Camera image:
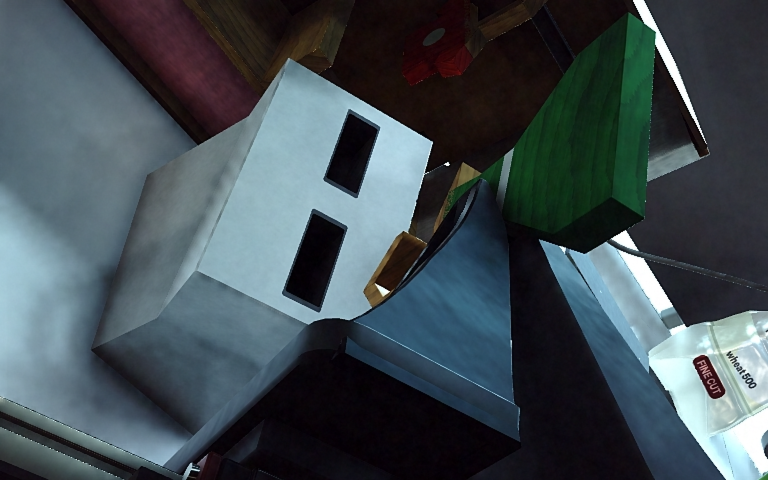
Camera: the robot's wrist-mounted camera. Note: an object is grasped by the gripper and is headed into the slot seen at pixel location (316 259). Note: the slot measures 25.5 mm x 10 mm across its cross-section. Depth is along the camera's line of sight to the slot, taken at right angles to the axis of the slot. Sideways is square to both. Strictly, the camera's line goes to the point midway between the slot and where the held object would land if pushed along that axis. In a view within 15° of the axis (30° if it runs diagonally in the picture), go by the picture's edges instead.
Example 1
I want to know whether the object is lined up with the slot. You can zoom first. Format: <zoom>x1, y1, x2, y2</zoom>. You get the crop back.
<zoom>230, 70, 640, 480</zoom>
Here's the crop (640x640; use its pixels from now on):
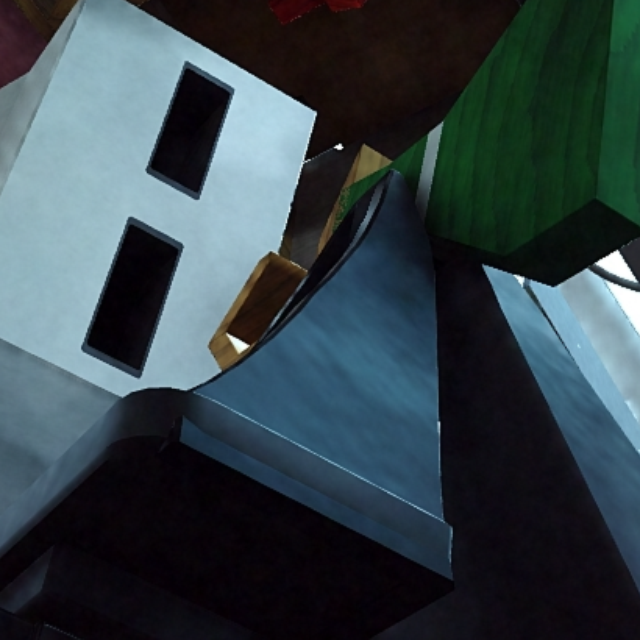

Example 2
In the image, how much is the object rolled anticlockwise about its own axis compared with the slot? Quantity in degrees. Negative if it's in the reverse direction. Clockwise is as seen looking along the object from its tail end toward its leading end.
0

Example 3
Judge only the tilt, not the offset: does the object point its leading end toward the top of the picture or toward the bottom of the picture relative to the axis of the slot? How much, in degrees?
up, 1°

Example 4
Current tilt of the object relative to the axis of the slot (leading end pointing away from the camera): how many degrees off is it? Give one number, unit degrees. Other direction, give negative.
-1

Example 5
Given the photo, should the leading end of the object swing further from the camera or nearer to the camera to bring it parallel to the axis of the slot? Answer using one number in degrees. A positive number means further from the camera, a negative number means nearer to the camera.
1

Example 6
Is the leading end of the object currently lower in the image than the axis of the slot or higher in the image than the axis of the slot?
lower

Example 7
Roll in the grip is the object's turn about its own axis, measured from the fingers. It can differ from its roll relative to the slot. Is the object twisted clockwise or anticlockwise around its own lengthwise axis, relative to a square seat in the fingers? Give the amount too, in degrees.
anticlockwise, 1°
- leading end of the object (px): (226, 355)
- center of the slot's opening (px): (134, 295)
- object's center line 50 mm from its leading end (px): (427, 208)
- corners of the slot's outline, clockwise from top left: (129, 223), (179, 249), (139, 371), (86, 344)
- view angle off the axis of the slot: 35°
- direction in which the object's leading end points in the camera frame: [-0.51, 0.42, 0.75]
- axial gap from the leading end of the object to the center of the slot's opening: 19.8 mm
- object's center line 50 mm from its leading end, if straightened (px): (417, 207)
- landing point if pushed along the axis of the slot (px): (169, 399)
